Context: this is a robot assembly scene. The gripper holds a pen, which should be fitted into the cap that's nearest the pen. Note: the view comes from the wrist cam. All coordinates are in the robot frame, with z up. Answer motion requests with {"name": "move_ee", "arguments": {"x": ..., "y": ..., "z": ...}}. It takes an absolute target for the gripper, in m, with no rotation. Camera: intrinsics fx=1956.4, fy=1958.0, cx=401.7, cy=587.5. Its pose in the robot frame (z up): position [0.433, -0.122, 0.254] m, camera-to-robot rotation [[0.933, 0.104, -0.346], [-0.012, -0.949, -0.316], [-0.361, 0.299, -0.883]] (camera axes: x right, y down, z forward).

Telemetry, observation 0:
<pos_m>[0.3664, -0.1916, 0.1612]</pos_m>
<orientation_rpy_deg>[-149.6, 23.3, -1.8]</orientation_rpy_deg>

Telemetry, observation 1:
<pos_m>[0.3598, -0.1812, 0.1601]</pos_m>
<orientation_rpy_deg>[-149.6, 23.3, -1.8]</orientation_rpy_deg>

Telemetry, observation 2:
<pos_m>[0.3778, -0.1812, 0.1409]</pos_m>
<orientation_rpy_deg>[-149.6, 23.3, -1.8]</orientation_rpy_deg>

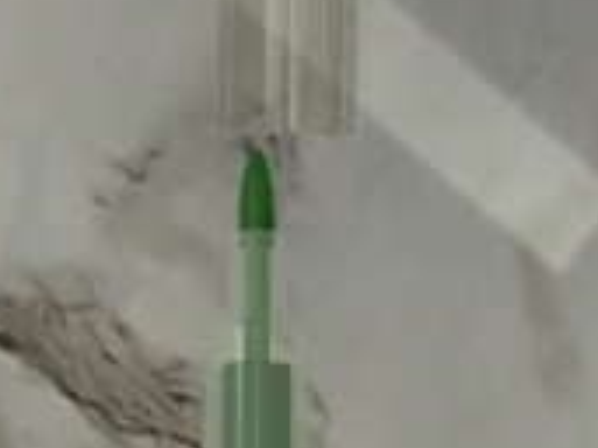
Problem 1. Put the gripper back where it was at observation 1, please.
{"name": "move_ee", "arguments": {"x": 0.3598, "y": -0.1812, "z": 0.1601}}
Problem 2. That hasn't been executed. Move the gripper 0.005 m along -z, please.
{"name": "move_ee", "arguments": {"x": 0.3778, "y": -0.1812, "z": 0.1359}}
